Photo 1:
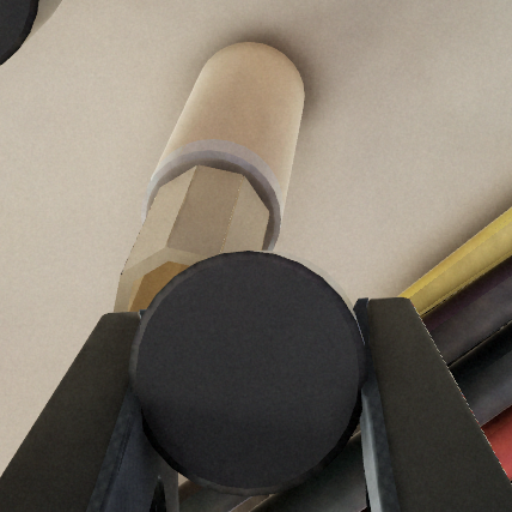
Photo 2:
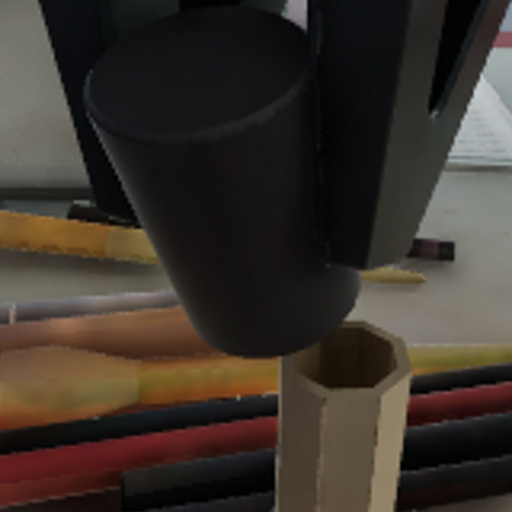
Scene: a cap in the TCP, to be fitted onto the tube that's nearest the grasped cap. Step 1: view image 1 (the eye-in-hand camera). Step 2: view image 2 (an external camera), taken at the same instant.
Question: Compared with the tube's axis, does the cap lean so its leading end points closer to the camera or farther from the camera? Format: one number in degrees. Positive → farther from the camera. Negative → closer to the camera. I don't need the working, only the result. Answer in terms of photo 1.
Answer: 22
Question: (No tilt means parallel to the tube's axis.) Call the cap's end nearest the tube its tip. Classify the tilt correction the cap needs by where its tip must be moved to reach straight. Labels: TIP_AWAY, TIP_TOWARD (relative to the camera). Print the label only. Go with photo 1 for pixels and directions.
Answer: TIP_TOWARD
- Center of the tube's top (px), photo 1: (179, 313)
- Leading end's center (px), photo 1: (267, 347)
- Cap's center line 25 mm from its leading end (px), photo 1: (250, 368)
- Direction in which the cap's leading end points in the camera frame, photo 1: [0.07, 0.14, 0.99]
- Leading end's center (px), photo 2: (275, 289)
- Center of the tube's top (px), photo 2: (346, 356)
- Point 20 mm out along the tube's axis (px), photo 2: (360, 184)
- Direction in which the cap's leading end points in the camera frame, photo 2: [0.04, 0.68, 0.73]
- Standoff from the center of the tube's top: 4.8 mm
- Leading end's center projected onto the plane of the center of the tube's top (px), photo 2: (274, 326)
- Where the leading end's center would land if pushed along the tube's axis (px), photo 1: (271, 325)
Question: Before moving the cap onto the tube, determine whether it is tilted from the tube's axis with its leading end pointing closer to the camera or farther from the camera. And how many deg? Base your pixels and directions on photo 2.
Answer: Farther, 20°
